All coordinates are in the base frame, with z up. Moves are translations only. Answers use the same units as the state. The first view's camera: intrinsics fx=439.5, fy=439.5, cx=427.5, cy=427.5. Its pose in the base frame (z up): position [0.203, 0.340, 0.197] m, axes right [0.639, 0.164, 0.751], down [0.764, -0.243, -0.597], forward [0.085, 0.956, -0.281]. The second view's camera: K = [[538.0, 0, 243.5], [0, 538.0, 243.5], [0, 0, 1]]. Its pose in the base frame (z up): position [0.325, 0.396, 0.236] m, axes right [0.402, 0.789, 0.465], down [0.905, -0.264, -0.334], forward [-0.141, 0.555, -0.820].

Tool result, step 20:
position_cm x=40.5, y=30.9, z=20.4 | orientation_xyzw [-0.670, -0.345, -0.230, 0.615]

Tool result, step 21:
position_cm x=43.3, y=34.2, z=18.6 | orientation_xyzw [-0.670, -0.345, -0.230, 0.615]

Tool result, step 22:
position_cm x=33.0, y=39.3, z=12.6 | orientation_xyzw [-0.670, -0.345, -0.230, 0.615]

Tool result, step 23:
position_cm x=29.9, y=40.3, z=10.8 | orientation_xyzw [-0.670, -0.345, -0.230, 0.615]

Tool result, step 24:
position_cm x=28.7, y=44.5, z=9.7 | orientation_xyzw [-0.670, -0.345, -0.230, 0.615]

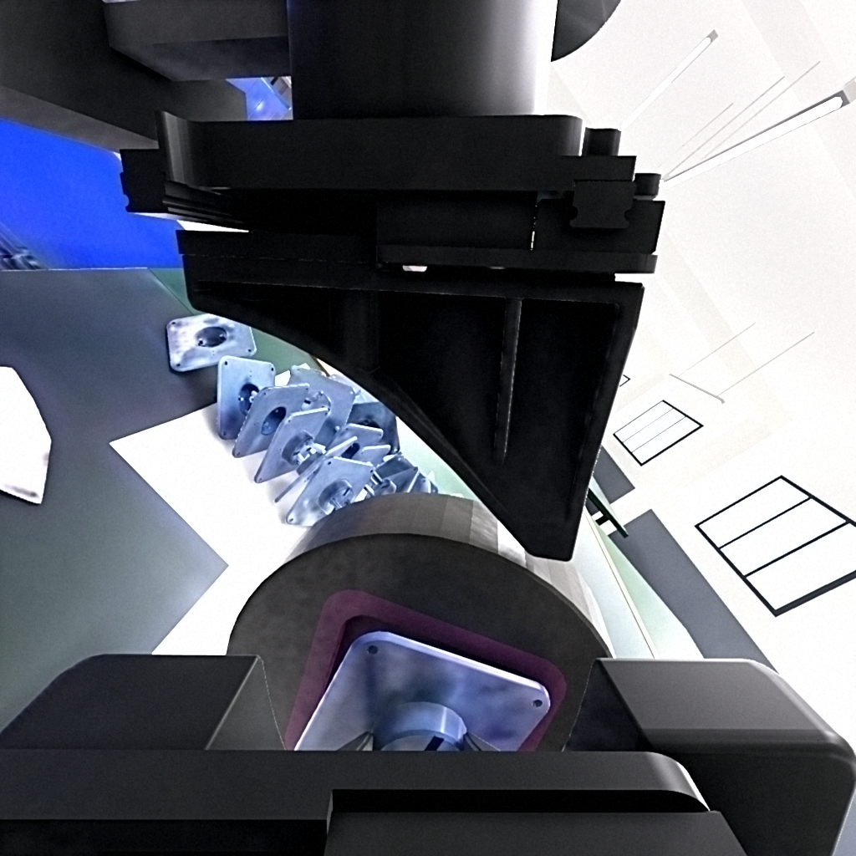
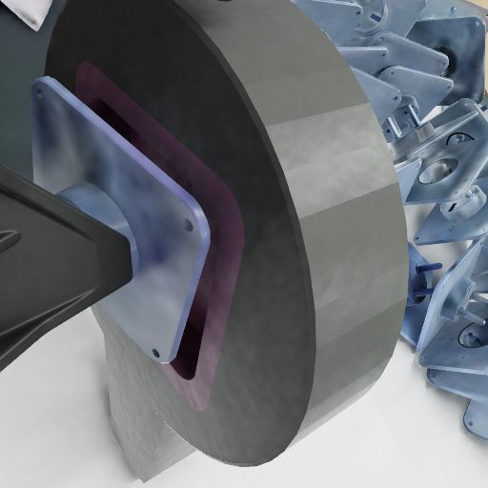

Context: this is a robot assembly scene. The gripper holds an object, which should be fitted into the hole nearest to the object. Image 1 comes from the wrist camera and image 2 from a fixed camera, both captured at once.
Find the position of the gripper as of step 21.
x=43.3, y=34.2, z=18.6

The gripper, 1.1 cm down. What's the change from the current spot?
x=0.0, y=0.0, z=-1.1

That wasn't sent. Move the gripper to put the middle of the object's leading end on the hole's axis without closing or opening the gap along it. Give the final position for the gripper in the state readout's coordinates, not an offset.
x=29.1, y=44.5, z=8.9
